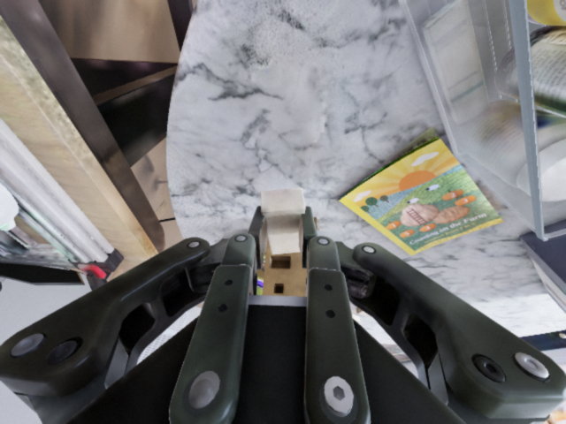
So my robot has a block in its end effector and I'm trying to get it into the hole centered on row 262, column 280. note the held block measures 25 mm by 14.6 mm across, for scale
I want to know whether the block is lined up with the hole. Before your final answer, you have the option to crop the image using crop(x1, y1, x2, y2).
crop(210, 180, 340, 310)
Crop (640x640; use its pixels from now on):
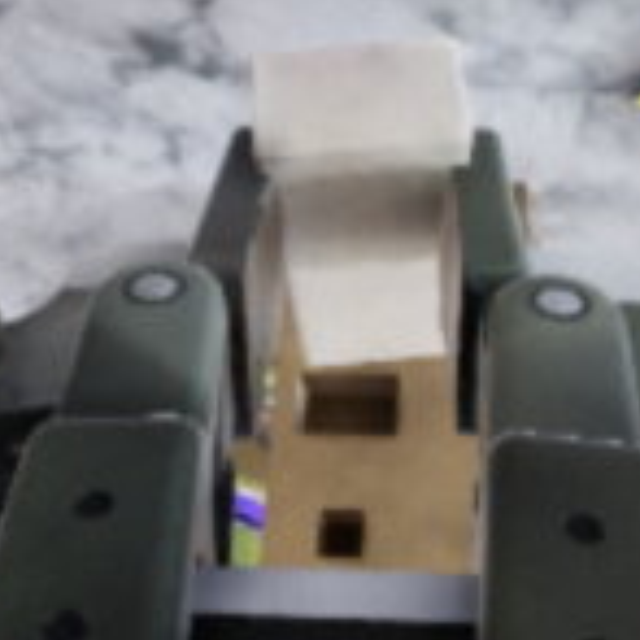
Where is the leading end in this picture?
(373, 323)
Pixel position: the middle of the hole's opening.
(347, 403)
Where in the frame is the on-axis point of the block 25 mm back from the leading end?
(369, 267)
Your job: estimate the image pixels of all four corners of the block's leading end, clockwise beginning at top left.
(301, 292), (437, 279), (447, 355), (306, 369)
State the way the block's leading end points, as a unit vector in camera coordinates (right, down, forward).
[0.03, 0.49, 0.87]
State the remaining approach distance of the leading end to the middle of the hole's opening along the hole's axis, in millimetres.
Can't tell exactly at this size: roughly 59 to 86 mm. A closer look would settle it.
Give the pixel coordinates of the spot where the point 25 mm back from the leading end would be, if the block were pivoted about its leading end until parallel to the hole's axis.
(364, 268)
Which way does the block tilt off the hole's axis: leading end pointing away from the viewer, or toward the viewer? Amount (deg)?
0°
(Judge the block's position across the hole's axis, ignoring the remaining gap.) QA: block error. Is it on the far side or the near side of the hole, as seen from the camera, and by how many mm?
Near side, 10.0 mm
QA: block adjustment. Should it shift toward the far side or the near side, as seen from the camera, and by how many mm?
Far side, 10.0 mm
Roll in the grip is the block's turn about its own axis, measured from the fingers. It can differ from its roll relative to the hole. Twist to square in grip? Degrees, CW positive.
+7°
